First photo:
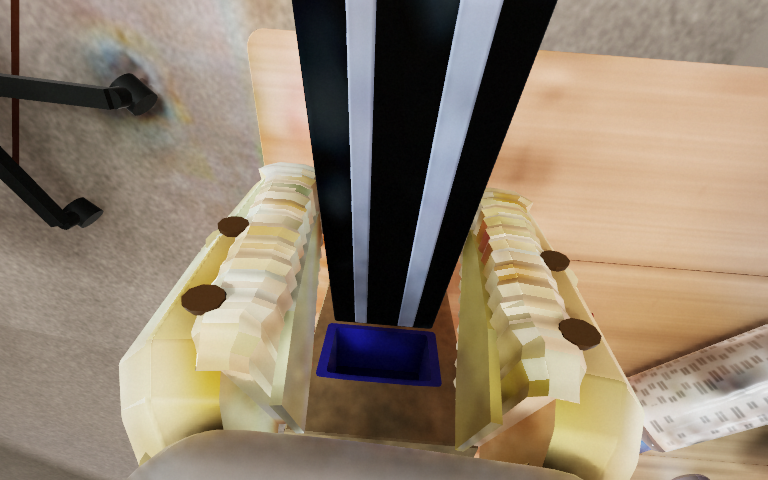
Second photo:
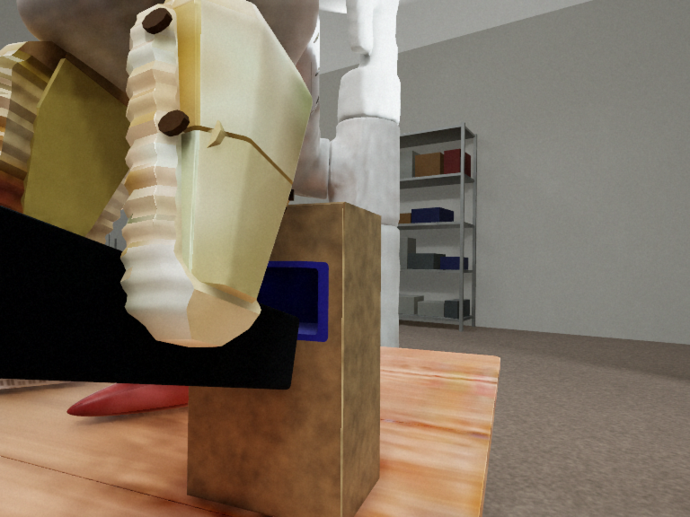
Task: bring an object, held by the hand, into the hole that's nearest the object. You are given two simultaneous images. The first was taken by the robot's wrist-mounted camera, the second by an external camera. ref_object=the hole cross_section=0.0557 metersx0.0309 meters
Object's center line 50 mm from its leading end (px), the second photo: x=157, y=332

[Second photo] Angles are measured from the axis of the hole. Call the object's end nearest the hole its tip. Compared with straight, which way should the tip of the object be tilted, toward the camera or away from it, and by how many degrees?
Toward the camera, 3.9°

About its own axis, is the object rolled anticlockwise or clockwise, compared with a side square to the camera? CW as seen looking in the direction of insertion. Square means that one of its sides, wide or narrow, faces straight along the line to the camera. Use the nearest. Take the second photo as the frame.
Anticlockwise

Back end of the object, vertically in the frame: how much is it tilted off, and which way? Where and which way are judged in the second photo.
14.9°, up

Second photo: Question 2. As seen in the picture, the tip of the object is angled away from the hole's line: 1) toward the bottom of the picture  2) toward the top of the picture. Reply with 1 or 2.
1
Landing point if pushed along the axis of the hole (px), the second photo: x=264, y=341
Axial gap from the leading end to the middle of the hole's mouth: 19.0 mm
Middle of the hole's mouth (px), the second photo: x=265, y=299
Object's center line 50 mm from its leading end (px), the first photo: x=391, y=247
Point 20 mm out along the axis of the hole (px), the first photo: x=383, y=328

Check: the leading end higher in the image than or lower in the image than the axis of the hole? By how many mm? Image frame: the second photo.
Lower, 19.7 mm

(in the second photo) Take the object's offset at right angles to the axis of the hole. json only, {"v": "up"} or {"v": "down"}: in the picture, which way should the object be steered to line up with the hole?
{"v": "up"}
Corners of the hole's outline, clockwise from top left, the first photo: x=336, y=327, x=427, y=335, x=431, y=382, x=325, y=372

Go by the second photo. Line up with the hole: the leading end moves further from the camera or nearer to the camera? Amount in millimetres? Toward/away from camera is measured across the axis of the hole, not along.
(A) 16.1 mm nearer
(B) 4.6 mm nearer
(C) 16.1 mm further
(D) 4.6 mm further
B

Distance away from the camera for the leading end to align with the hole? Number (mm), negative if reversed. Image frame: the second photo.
-4.6
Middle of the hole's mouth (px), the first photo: x=380, y=352
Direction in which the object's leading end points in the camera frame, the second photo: [0.35, 0.29, 0.89]
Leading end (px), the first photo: x=384, y=302
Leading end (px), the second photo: x=241, y=348
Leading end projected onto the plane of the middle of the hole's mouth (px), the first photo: x=382, y=325
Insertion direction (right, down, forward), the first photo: [-0.08, 0.84, 0.53]
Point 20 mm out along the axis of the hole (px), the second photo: x=240, y=302
